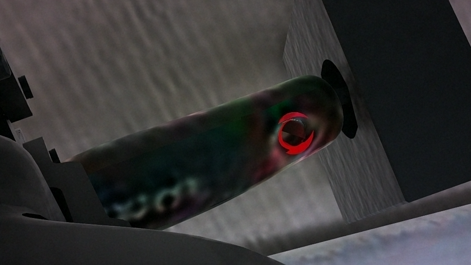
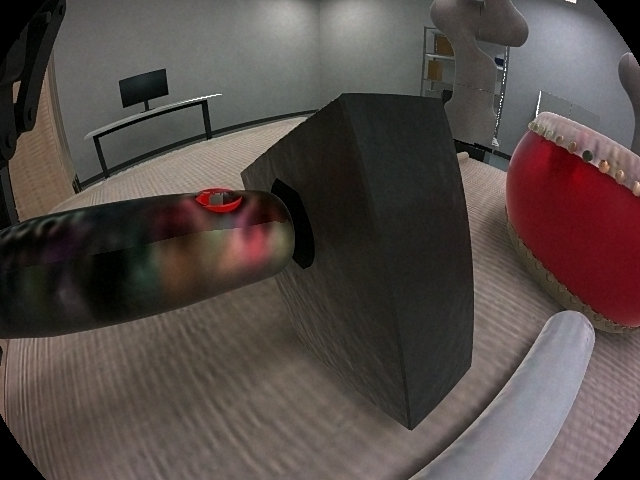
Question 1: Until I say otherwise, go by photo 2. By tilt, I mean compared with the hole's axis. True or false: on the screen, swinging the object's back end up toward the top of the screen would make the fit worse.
True
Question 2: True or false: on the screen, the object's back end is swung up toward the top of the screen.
True
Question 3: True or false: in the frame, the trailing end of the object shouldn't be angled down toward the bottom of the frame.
False
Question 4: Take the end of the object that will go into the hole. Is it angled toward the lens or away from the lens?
Away from the lens
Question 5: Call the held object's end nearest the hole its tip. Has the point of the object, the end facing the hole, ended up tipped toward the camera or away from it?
Away from it
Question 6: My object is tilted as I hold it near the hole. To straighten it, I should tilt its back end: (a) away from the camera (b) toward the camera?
a
